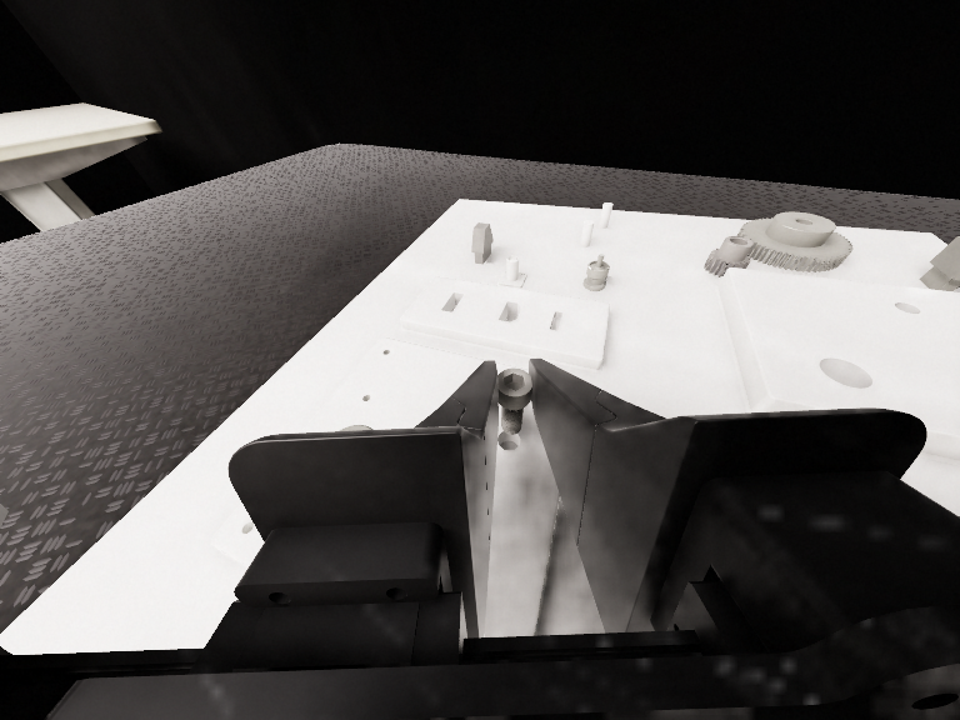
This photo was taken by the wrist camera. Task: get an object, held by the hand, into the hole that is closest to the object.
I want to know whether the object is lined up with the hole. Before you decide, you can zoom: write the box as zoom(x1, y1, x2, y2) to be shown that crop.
zoom(460, 350, 590, 480)
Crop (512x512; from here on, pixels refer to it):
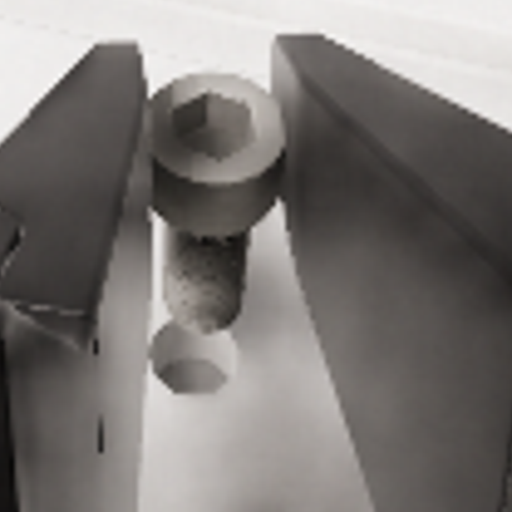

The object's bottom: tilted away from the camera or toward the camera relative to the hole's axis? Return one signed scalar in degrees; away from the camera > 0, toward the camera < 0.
-1

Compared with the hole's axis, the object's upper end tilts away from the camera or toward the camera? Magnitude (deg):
1° away

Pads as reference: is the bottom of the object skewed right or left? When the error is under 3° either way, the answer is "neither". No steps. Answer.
neither

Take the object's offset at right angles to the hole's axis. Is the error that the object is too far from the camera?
Yes

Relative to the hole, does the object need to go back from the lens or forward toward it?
Forward toward the lens, 4.1 mm.

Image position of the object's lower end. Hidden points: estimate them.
(202, 298)

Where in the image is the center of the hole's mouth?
(193, 354)

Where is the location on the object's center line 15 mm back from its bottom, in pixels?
(208, 213)

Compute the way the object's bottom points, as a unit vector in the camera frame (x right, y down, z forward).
[0.04, 0.69, 0.72]

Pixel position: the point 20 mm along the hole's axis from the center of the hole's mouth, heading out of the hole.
(195, 246)

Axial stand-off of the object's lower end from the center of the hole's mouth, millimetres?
4.1 mm

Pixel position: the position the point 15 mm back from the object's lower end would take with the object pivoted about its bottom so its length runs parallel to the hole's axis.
(204, 214)

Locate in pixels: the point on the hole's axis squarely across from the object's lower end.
(193, 334)

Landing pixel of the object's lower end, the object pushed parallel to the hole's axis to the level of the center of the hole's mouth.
(201, 319)
